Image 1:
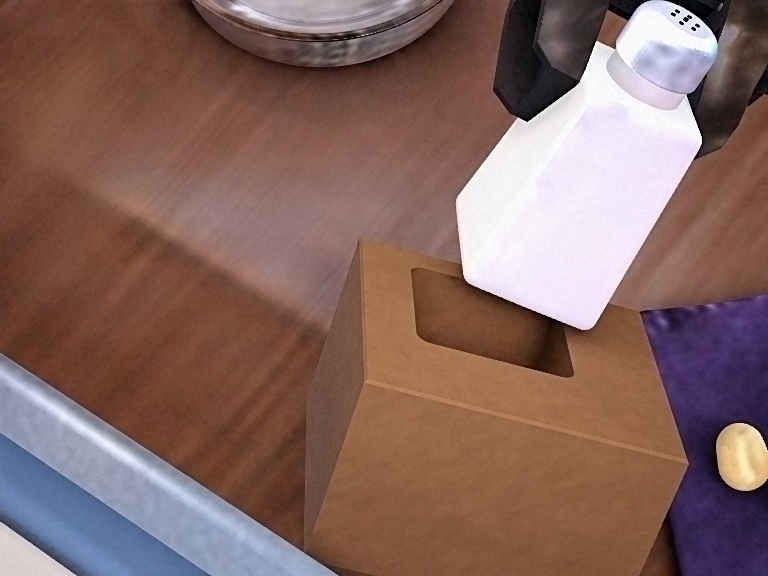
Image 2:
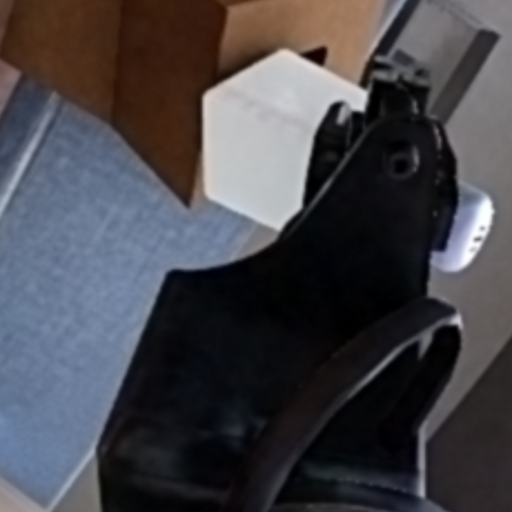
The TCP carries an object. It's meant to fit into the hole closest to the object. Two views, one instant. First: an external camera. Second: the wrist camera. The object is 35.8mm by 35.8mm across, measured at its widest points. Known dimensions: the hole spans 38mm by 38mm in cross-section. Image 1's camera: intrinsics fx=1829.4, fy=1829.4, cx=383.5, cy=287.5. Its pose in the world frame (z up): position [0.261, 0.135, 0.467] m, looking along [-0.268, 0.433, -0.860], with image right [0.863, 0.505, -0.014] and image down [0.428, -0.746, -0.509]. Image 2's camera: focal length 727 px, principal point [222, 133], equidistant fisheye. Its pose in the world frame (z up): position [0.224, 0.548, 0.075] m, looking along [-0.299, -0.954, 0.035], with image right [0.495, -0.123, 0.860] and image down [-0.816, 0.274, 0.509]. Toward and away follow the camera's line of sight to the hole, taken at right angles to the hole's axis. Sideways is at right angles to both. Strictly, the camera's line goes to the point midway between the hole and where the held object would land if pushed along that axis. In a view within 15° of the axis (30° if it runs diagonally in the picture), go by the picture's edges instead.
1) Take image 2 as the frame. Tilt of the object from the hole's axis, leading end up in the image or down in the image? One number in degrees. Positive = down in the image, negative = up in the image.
12.9

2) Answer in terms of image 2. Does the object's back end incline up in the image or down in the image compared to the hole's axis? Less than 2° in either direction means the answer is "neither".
Up

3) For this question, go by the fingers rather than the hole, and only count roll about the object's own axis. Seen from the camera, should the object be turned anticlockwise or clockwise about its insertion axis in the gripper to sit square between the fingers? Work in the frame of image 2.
Clockwise

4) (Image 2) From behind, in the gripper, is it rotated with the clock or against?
against

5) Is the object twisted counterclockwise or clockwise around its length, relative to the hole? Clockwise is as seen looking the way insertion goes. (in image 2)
Counterclockwise

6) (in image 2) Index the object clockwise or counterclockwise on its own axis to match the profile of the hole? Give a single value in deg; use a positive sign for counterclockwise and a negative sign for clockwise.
-3.6

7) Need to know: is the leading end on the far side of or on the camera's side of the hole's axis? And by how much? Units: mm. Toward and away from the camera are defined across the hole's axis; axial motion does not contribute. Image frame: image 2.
Camera's side, 18.9 mm

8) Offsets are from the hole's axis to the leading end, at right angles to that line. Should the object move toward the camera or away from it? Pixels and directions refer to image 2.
away
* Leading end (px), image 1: [519, 268]
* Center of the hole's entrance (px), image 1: [490, 320]
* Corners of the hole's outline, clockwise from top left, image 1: [410, 264], [557, 303], [576, 380], [417, 339]
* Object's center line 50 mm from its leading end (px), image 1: [626, 109]
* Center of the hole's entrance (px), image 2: [273, 108]
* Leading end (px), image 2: [242, 120]
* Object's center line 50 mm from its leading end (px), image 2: [391, 194]
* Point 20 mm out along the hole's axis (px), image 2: [317, 145]
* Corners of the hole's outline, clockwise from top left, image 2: [237, 73], [329, 44], [302, 136], [216, 173]
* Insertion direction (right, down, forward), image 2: [-0.61, -0.57, 0.54]
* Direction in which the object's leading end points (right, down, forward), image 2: [-0.74, -0.38, 0.56]
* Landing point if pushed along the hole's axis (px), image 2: [228, 108]
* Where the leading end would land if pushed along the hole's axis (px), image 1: [511, 290]

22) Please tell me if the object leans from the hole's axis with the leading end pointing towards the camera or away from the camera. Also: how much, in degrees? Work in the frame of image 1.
Away, 5.7°
